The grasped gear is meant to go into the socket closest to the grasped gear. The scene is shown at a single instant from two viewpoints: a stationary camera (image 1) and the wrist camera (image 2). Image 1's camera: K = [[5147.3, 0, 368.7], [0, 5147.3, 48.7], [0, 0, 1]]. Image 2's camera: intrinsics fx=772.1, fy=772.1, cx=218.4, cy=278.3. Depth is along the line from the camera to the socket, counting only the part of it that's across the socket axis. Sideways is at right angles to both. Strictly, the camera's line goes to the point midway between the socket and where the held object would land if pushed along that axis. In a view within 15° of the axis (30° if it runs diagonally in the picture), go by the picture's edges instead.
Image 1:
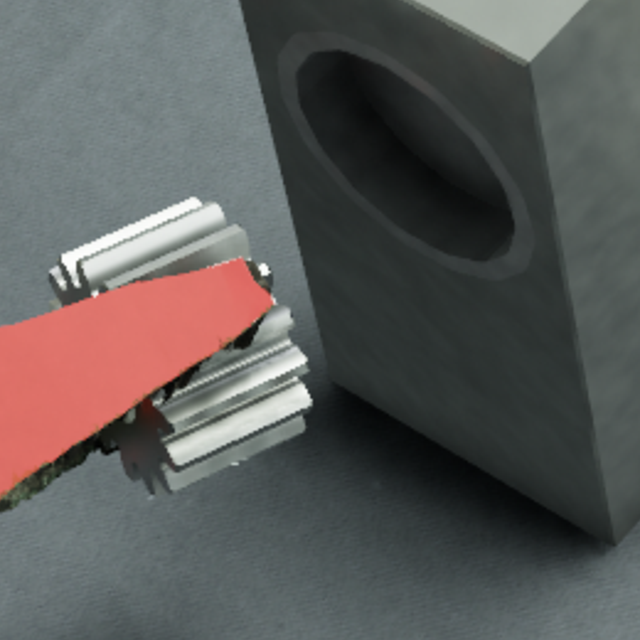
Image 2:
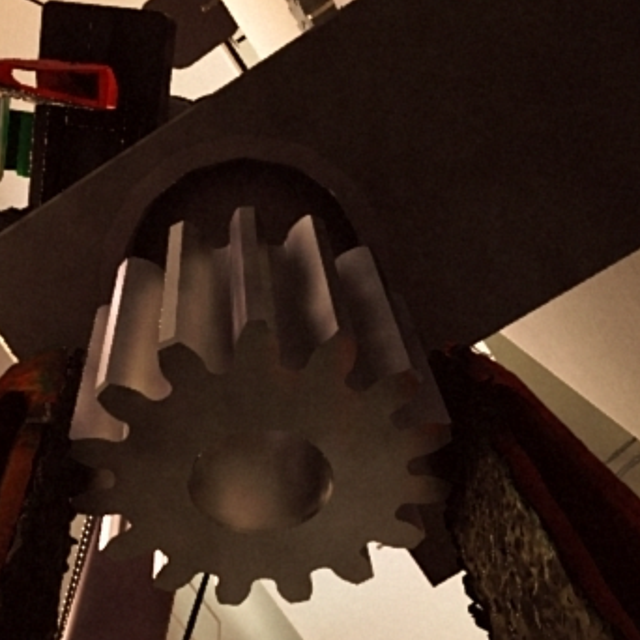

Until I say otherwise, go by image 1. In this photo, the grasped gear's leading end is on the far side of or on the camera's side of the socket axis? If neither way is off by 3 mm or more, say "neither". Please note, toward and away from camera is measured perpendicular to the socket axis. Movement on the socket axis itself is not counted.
neither
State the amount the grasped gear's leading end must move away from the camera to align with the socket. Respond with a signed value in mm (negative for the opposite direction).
-0.4
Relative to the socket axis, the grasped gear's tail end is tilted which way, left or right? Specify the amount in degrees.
Left, 21°
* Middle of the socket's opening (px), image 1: [404, 156]
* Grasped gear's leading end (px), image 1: [246, 316]
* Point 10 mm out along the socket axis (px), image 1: [366, 196]
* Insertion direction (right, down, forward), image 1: [0.63, -0.65, 0.43]
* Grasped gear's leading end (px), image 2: [250, 345]
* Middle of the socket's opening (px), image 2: [245, 284]
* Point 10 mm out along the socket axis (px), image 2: [246, 295]
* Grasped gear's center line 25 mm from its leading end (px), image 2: [260, 482]
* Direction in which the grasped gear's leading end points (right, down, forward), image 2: [-0.01, -0.52, 0.86]
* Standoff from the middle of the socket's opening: 40.1 mm
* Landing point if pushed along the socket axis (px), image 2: [248, 287]
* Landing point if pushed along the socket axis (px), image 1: [400, 154]
